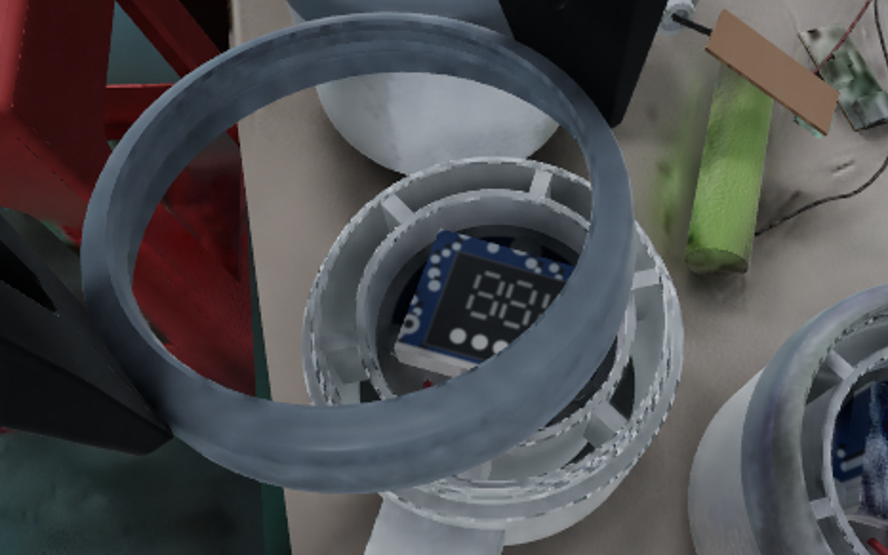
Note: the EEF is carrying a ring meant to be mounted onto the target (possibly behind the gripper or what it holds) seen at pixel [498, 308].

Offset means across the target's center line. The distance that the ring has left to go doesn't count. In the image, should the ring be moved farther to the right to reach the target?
Yes
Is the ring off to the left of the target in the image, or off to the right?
It's off to the left.
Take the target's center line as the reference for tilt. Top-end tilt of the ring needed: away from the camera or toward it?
The top end needs tilting 7.9° toward the camera.
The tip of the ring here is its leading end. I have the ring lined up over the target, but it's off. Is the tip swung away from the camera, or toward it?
Toward the camera.
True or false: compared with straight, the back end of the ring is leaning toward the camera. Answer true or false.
false
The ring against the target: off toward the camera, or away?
away
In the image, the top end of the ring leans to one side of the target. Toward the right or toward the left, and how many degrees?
Toward the left, 3.2°
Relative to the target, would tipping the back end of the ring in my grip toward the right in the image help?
Yes
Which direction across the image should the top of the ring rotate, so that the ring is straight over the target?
Right
